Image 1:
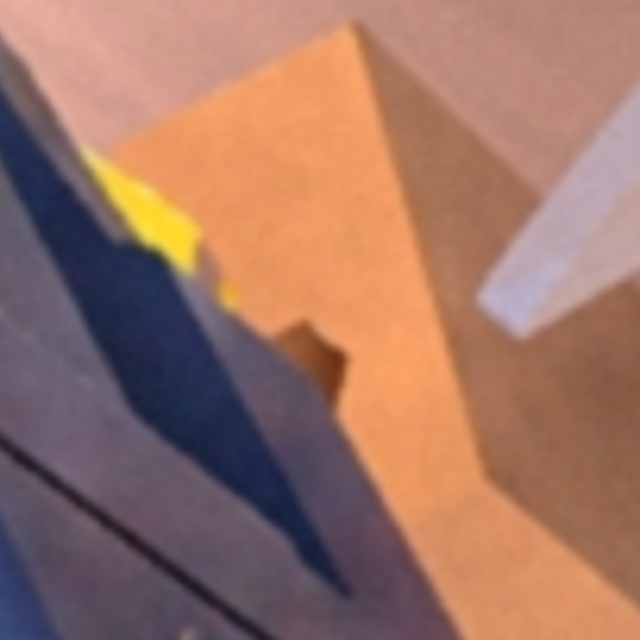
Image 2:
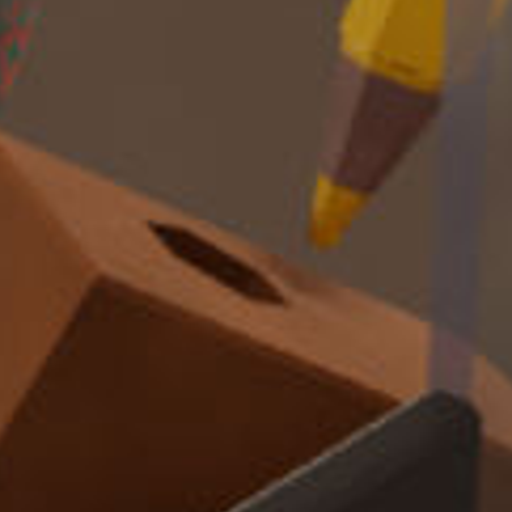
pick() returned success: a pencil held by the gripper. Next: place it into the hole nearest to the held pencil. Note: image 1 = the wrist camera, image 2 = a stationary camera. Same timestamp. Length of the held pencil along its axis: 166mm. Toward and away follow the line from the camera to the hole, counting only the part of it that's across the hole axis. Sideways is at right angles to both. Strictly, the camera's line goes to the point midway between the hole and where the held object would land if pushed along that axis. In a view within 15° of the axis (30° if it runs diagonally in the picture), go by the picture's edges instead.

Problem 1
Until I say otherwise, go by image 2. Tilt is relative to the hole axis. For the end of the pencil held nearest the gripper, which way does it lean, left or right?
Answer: left
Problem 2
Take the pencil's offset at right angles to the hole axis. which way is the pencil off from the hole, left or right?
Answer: right
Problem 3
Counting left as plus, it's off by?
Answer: -4.1 mm
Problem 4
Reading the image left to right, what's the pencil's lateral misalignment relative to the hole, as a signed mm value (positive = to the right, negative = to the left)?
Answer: +4.1 mm
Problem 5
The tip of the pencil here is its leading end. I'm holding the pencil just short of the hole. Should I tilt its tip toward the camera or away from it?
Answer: Toward the camera.
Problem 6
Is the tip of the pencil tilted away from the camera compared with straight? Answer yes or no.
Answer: yes
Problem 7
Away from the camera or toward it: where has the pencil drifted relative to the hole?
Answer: Away from it
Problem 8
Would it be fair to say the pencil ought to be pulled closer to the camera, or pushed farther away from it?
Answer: pulled
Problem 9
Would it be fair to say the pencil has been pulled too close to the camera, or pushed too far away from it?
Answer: pushed
